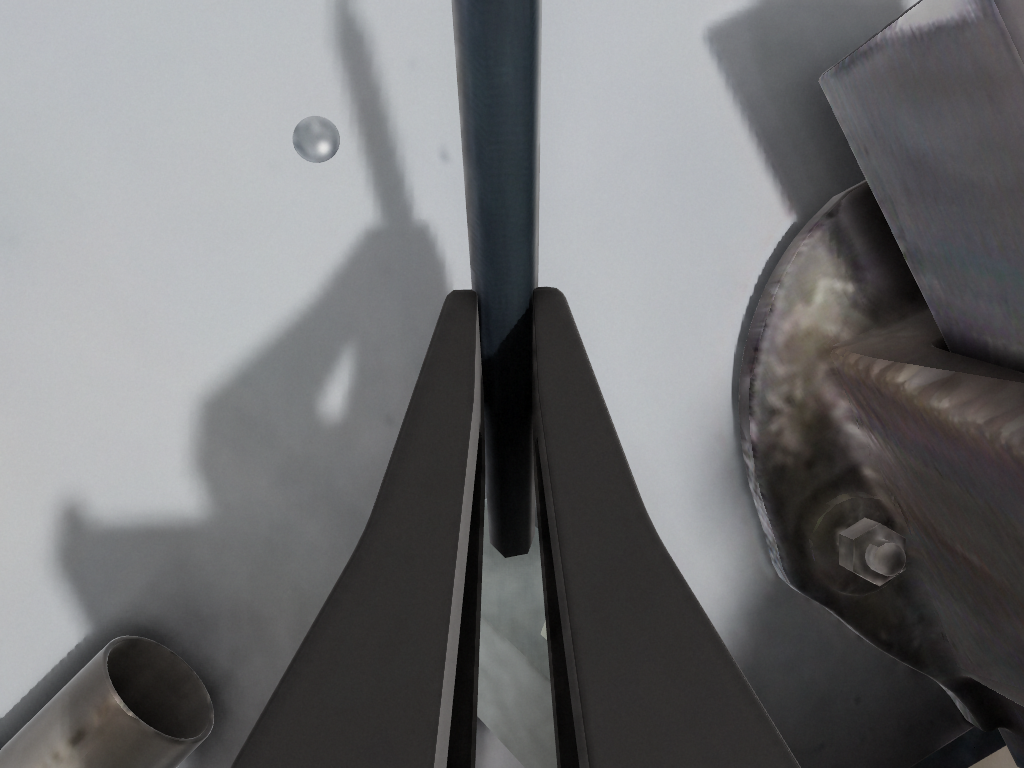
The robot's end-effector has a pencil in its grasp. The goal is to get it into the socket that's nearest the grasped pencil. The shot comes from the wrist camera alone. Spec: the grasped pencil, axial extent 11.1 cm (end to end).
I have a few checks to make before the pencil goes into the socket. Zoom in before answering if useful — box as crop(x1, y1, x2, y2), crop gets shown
crop(260, 340, 670, 750)
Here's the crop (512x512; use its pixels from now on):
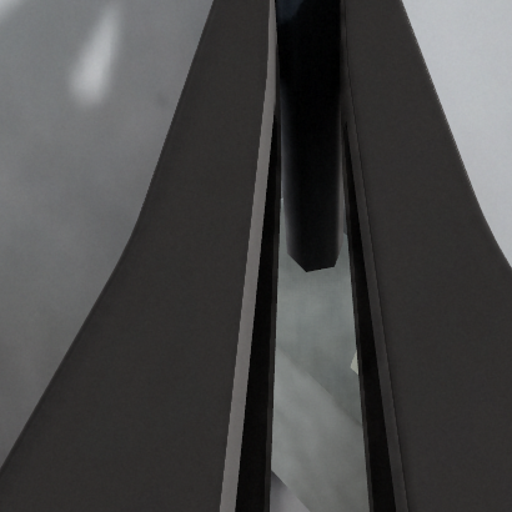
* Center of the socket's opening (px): [383, 360]
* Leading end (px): [315, 248]
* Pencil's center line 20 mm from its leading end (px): [312, 159]
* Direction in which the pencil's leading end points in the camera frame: [0.02, 0.67, 0.74]
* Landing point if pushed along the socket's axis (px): [317, 293]
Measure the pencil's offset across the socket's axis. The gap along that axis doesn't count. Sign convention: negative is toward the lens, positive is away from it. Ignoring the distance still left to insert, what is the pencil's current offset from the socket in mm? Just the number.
11.1
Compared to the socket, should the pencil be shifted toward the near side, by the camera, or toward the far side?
Toward the near side, 11.1 mm.
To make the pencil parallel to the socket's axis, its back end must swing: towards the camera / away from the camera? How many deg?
13 degrees away
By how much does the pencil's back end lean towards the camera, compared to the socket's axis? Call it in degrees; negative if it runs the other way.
+13
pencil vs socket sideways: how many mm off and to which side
8.7 mm, left
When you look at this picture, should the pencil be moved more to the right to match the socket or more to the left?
right
